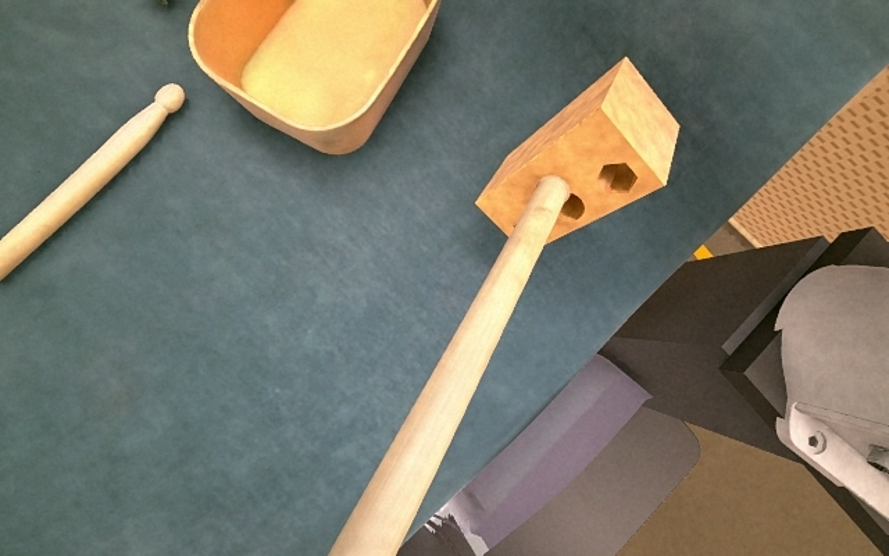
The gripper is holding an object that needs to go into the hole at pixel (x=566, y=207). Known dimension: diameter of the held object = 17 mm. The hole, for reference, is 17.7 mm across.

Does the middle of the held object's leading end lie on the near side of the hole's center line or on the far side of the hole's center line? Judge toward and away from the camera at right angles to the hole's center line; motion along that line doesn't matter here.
near side
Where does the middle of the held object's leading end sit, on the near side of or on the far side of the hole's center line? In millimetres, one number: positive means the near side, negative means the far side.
+7.4
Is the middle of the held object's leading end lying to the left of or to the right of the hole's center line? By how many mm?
9.8 mm left
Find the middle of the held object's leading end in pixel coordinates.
[552, 190]
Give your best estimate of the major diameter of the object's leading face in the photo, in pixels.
35
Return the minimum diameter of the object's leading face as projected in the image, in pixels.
29
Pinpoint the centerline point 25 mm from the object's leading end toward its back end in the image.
[536, 221]
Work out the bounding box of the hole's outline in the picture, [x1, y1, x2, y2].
[549, 192, 584, 221]
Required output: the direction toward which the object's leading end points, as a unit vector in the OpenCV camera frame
[0.46, -0.70, 0.55]
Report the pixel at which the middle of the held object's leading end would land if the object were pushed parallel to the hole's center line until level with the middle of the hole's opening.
[553, 188]
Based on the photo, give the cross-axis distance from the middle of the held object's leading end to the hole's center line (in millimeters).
12.3
